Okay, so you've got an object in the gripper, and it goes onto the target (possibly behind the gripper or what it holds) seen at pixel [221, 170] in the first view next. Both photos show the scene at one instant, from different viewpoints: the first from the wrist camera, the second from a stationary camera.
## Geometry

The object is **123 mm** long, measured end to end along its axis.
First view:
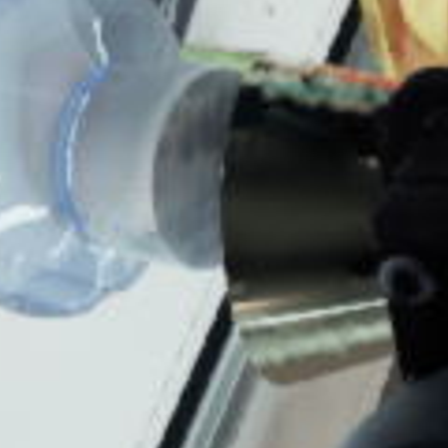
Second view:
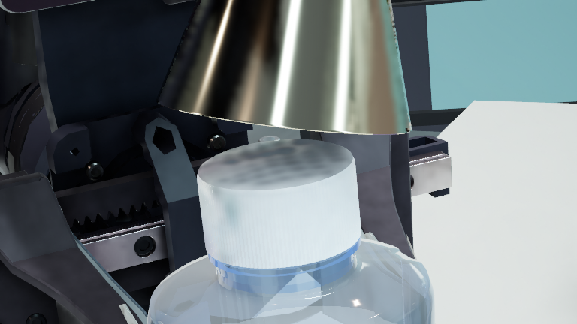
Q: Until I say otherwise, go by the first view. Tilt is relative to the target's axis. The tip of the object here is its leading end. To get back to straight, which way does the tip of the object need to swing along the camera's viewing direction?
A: Away from the camera

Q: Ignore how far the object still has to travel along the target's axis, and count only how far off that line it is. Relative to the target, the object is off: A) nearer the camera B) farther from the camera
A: B

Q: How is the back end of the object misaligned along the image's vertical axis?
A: Tilted up

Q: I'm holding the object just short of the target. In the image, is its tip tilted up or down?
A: Down

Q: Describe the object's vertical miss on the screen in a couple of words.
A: Too far down

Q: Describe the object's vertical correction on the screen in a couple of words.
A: Move it up
